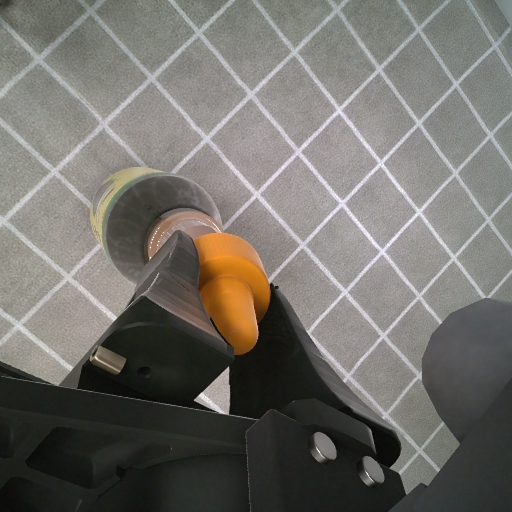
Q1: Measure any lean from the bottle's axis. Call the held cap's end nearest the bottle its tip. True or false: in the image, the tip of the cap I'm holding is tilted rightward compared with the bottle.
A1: True
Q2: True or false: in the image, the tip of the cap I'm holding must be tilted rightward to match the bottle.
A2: False
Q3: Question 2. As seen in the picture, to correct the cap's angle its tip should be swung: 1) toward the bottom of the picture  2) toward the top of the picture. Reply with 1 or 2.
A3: 1
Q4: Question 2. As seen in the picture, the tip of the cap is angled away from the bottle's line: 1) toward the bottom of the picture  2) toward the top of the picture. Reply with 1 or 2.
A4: 2
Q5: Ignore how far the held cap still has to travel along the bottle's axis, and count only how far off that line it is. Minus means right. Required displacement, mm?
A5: 1.1 mm
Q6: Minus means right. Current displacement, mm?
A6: -1.1 mm
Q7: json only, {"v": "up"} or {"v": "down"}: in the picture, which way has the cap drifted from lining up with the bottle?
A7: {"v": "down"}
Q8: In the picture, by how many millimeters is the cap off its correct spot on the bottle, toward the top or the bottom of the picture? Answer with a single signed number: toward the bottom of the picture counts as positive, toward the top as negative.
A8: +2.4 mm
